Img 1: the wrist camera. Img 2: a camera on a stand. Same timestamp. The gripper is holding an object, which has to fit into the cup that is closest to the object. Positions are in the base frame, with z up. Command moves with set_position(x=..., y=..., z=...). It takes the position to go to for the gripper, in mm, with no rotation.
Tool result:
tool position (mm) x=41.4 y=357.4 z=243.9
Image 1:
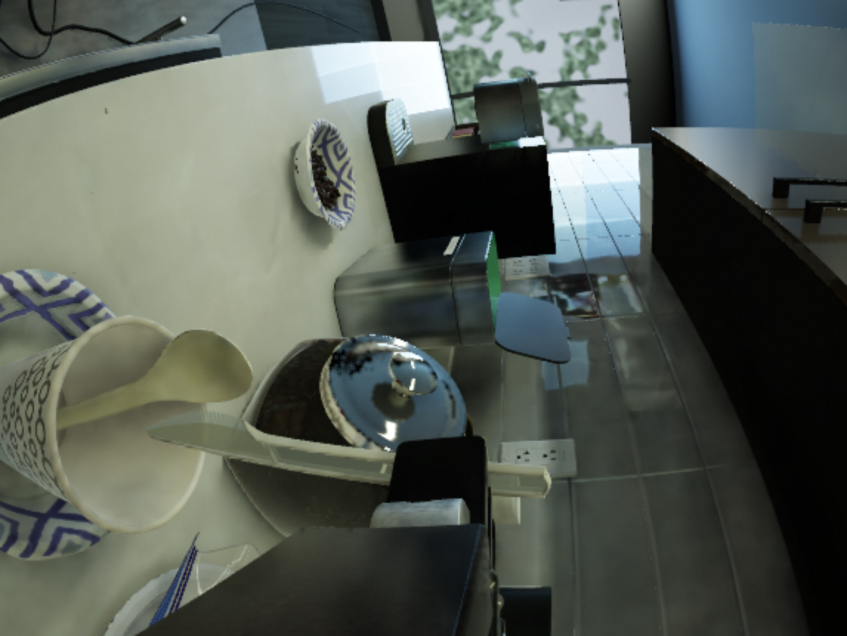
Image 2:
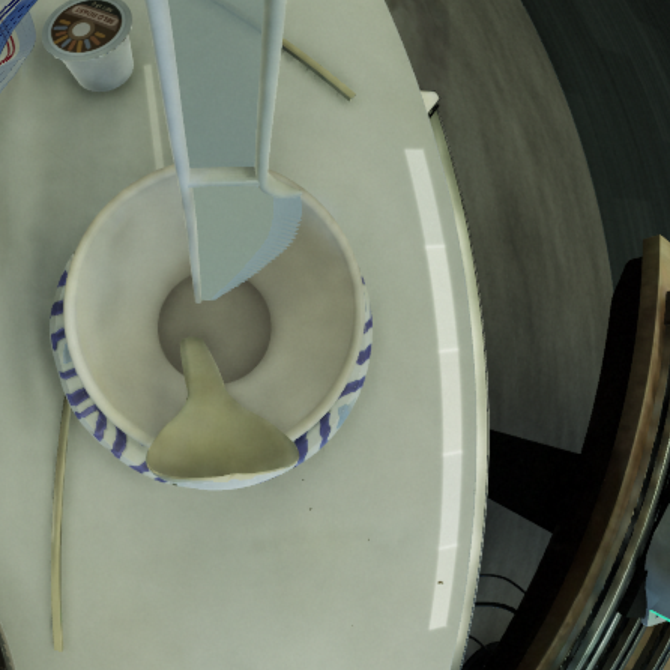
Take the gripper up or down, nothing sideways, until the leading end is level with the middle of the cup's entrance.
set_position(x=41.4, y=357.4, z=240.7)
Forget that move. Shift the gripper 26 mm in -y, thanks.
set_position(x=41.4, y=331.4, z=243.9)
